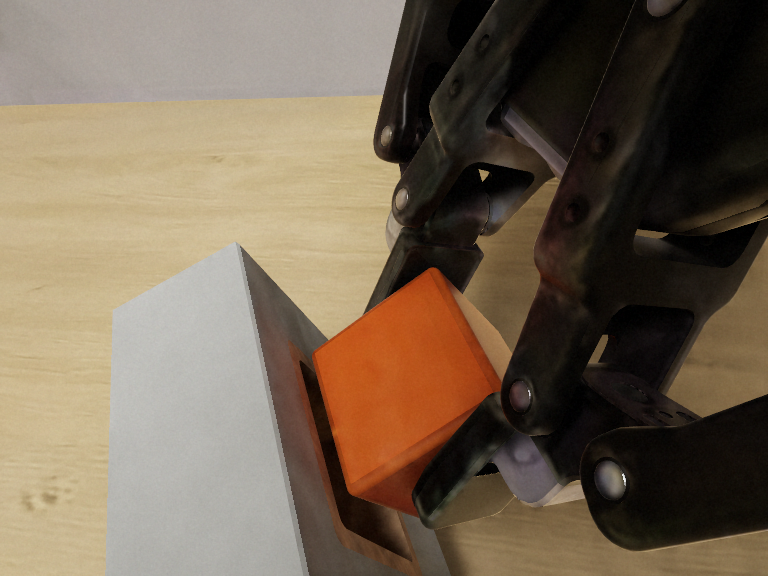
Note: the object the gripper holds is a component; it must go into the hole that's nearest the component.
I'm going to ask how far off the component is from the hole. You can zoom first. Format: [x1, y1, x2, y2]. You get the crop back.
[200, 126, 650, 576]
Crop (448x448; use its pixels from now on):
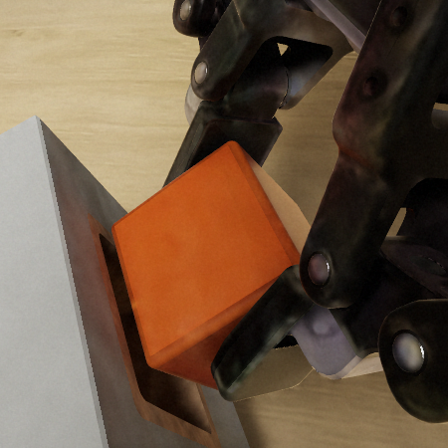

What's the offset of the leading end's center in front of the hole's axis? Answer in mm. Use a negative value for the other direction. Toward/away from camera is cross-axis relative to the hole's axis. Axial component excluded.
-0.9

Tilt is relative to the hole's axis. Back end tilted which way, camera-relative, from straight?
Toward the camera.

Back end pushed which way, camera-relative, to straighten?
Away from the camera.

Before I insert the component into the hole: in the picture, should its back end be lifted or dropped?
Dropped

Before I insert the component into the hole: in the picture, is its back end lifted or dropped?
Lifted

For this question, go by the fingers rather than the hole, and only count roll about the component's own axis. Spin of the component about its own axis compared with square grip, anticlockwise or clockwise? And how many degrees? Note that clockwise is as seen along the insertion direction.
anticlockwise, 1°

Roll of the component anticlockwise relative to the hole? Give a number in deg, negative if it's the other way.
-1
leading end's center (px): (170,312)
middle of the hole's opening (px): (156,334)
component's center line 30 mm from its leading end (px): (268,250)
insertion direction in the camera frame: [-0.88, 0.47, 0.08]
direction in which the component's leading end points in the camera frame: [-0.79, 0.57, 0.23]
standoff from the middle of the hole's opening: 5.6 mm
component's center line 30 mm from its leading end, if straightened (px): (276,259)
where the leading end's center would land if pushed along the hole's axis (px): (151,322)
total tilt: 11°
